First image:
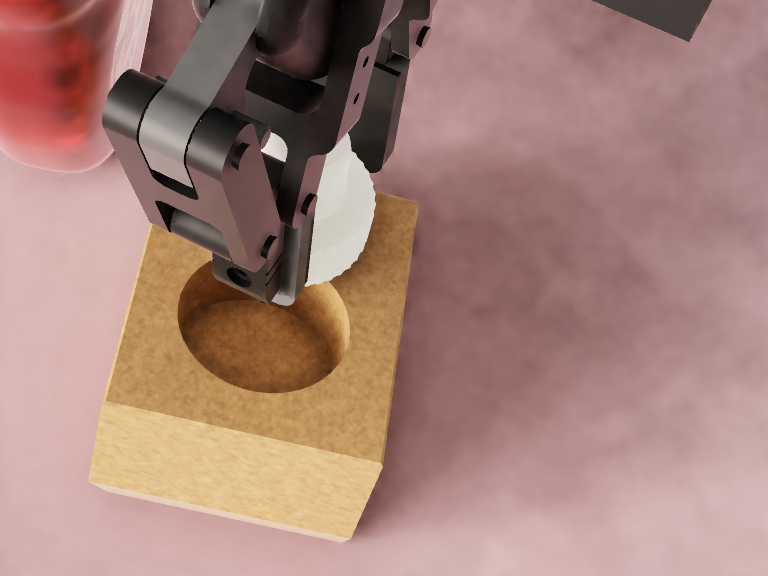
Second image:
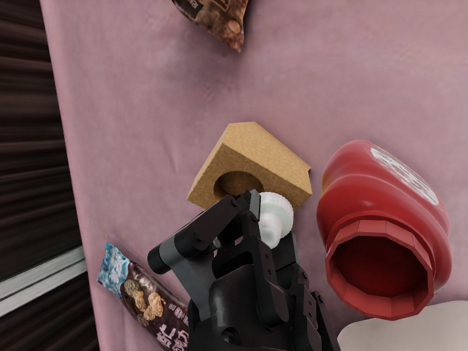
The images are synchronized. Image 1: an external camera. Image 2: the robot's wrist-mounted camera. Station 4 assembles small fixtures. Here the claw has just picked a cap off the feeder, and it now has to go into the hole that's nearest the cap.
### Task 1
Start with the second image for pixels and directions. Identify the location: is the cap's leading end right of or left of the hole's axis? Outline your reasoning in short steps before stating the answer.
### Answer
Leading end at [268, 211], hole at [238, 192]
Gap along the axis ≈ 2.2 mm
Pushed straight in, it lands at [268, 209]
Its miss has a component of 31.5 px right
Scale that way ≈ 1.23 px/mm
Offset = 31.5 / 1.23 = 25.6 mm
Final answer: right
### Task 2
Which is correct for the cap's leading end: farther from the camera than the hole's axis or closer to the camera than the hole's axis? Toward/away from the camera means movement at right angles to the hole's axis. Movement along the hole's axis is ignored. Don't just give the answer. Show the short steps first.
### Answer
The second image: leading end at [268, 211], hole at [238, 192]
The first image: leading end at [288, 220], hole at [264, 319]
Let g be the gap along the axis, d the offset away from the second image's camera, and s the offset to the right in the second image
s ≈ 25.5 mm
In the second image it looks 11.2 mm out along the axis: 0.61 g + 0.79 d - 0.08 s = 11.2
In the first image it looks -1.3 mm across the axis (right is positive): 0.84 d - 0.54 s = -1.3
Solving: g = 2.5 mm, d = 14.8 mm
Final answer: farther
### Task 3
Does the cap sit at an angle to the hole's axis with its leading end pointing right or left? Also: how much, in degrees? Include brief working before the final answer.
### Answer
Leading end at [268, 211]
30 mm back along its center line: [265, 236]
If it were straight, that would be at [268, 238]
The difference has a component of 2.5 px left
At about 1.39 px/mm, that's 2.5 / 1.39 = 1.8 mm
Its rear end leans asin(1.8 / 30) = 3° that way, so its leading end points right
Final answer: 3° right
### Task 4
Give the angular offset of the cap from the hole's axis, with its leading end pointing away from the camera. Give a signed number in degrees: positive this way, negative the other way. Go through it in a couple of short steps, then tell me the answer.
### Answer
If it were straight, the cap would be seen about 41° from end-on
It's seen about 37° from end-on
Its rear end leans 41 - 37 = 4° closer to the camera, so its leading end points farther from the camera
Final answer: 4
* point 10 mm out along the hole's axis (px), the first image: [271, 294]
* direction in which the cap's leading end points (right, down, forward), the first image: [-0.20, 0.53, 0.83]
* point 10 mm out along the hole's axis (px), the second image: [237, 200]
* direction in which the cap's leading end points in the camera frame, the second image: [0.18, -0.49, 0.85]
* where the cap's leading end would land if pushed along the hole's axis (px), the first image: [286, 226]
